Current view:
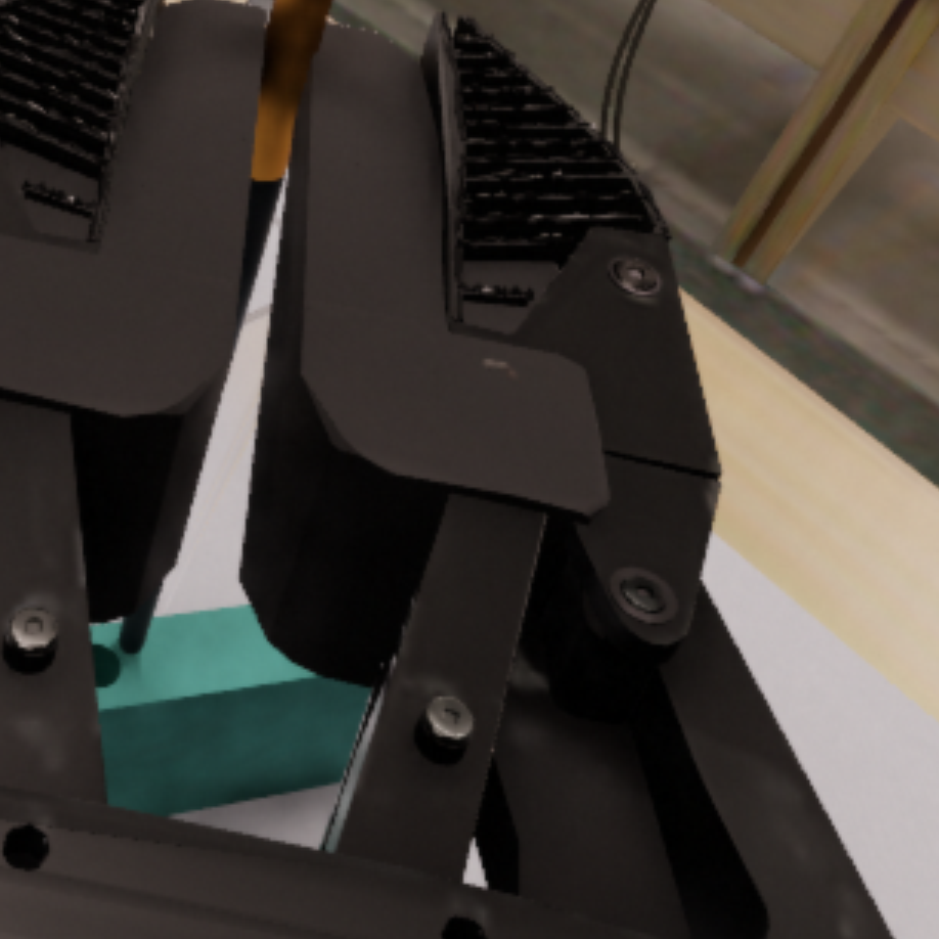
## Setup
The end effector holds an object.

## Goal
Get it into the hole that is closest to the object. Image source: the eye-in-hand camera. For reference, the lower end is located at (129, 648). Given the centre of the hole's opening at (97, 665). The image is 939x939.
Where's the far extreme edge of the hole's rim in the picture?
(106, 646)

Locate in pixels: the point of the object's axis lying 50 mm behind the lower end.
(180, 457)

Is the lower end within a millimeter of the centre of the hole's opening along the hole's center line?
yes

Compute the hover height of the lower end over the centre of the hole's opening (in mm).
0.1 mm

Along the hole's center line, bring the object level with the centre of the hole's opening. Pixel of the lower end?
(129, 648)

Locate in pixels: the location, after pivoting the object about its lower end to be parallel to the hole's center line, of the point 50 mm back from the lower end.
(210, 464)

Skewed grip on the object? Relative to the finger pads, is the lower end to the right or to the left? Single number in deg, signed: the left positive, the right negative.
0.3

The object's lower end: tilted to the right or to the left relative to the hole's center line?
right

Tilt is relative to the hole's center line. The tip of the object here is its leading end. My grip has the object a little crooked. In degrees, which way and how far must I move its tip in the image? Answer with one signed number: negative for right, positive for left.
5.2°

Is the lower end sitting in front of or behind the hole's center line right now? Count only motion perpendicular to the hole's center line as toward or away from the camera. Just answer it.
behind

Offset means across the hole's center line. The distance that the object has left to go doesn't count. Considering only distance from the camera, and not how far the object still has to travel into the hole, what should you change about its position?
Move it closer to the camera

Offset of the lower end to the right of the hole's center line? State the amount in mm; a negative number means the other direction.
3.8

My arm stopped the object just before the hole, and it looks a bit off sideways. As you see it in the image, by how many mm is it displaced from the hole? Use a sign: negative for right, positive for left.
-3.8 mm
